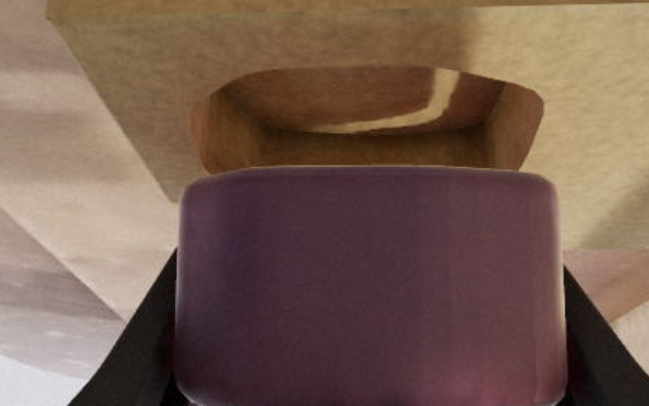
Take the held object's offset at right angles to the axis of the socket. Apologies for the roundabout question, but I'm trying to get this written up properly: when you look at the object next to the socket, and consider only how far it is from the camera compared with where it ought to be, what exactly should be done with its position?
Move it farther from the camera

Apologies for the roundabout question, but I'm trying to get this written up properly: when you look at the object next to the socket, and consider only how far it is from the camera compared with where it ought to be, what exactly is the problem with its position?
It's too close to the camera

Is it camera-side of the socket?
Yes.

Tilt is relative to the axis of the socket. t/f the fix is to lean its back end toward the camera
true

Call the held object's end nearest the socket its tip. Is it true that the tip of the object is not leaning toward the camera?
No
